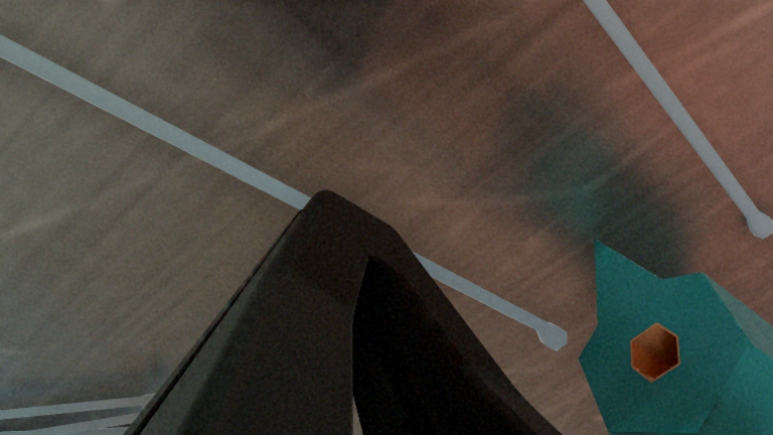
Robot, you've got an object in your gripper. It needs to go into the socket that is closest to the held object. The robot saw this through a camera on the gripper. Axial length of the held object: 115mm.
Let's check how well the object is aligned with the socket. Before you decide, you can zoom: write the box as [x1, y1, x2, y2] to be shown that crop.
[380, 125, 690, 435]
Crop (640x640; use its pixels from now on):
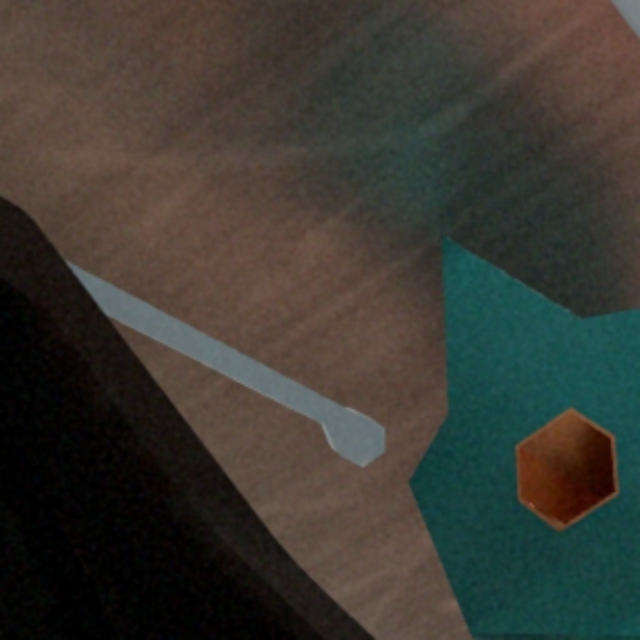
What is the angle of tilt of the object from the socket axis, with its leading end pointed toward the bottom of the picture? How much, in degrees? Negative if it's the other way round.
-2
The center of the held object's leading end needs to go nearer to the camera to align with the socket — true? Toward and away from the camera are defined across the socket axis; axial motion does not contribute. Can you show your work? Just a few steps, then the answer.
Leading end at [374, 446], socket at [565, 468]
Gap along the axis ≈ 3.6 mm
Pushed straight in, it lands at [398, 460]
Its miss has a component of 146.4 px further from the camera
Scale that way ≈ 9.21 px/mm
Offset = 146.4 / 9.21 = 15.9 mm
Final answer: yes
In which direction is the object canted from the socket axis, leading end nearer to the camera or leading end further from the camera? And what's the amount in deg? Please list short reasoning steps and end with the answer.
Leading end at [374, 446]
30 mm back along its center line: [149, 331]
If it were straight, that would be at [142, 313]
The difference has a component of 14.2 px nearer to the camera
At about 7.15 px/mm, that's 14.2 / 7.15 = 2.0 mm
Its back end leans asin(2.0 / 30) = 4° that way, so its leading end points further from the camera
Final answer: 4° further
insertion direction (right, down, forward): [0.76, 0.45, 0.46]
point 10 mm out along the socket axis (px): [494, 423]
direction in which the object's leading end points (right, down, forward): [0.75, 0.41, 0.52]
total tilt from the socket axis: 4°
